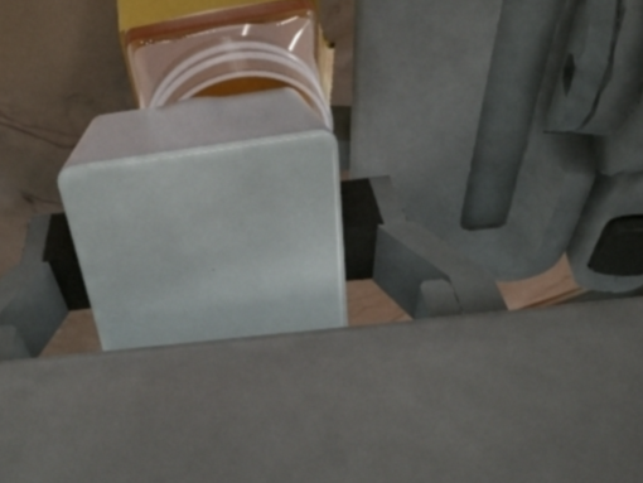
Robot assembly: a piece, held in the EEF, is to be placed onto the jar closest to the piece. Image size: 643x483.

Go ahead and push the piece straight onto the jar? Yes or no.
No. Tilt the piece's back end 17° away from the viewer, pivoting on its leading end. Shift the piece 11.5 mm to the right and 1.9 mm toward the viewer. Then guide it straight on.

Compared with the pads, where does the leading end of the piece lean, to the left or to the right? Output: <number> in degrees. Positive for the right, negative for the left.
-1
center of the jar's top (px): (242, 151)
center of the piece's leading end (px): (207, 196)
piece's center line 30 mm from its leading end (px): (212, 258)
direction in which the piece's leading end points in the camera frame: [-0.03, -0.46, 0.89]
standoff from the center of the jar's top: 12.1 mm
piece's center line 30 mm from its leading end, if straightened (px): (224, 286)
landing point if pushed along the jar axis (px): (202, 166)
